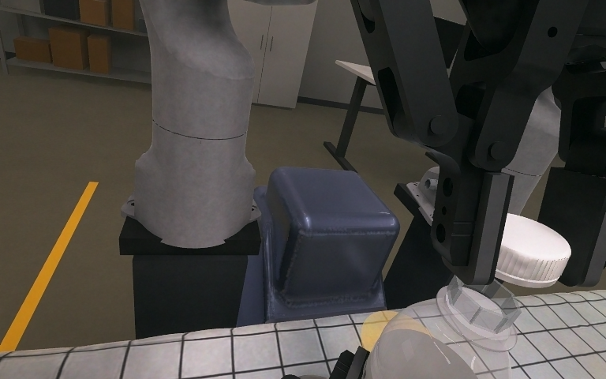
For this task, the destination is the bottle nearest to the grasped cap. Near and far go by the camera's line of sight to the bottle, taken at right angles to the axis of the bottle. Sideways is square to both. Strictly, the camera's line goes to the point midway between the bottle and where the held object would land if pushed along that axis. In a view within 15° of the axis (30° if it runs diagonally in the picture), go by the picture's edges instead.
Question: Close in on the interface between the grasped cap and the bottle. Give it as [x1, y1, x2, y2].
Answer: [410, 190, 570, 350]
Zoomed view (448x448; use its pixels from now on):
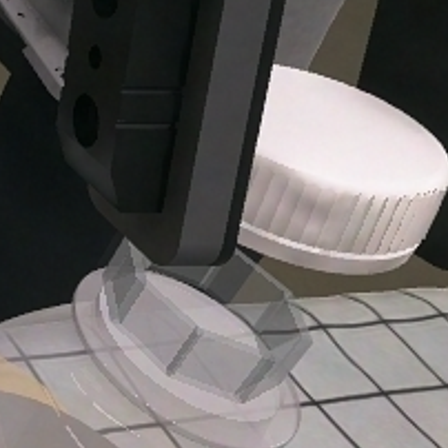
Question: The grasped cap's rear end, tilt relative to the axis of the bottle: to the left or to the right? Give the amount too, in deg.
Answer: Left, 8.7 deg
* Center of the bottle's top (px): [216, 286]
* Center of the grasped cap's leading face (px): [275, 195]
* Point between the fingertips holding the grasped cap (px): [295, 186]
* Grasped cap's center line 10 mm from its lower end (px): [303, 130]
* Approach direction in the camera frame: [-0.22, 0.85, 0.47]
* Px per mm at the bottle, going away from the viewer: 3.8
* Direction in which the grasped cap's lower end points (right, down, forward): [-0.07, 0.90, 0.43]
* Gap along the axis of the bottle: 16 mm
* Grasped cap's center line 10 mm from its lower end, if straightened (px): [318, 134]
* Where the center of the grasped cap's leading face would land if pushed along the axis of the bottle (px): [215, 282]
